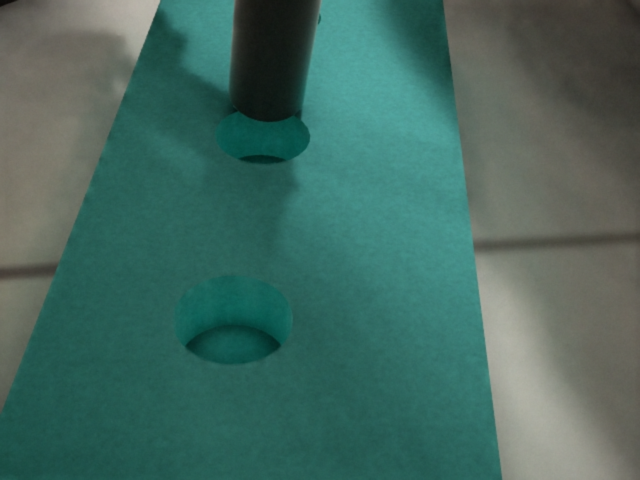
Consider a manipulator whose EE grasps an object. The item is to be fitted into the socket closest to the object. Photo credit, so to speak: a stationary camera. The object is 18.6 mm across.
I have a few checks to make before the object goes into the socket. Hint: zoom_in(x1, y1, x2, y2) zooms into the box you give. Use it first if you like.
zoom_in(140, 0, 370, 230)
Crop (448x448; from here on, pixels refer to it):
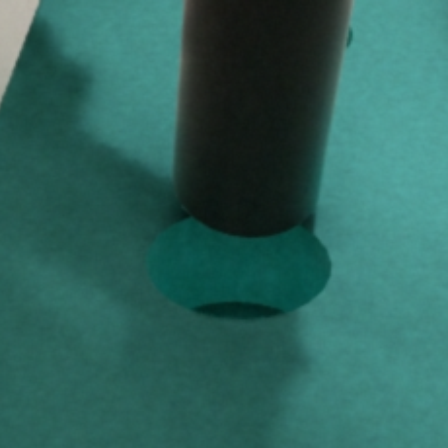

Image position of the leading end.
(246, 182)

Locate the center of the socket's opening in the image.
(239, 262)

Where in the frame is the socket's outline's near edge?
(237, 319)

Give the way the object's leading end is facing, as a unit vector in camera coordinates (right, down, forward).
[-0.14, 0.55, 0.83]

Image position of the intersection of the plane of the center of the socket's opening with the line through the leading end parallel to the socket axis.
(245, 200)

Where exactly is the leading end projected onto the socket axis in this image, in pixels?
(239, 244)

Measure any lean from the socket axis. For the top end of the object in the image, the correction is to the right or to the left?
left

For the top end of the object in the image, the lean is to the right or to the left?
right

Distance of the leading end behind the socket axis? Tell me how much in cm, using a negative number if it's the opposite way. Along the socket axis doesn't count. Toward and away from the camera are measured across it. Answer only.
1.4

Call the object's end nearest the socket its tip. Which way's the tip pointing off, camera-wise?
Away from the camera.

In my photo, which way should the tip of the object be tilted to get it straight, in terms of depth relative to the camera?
Toward the camera
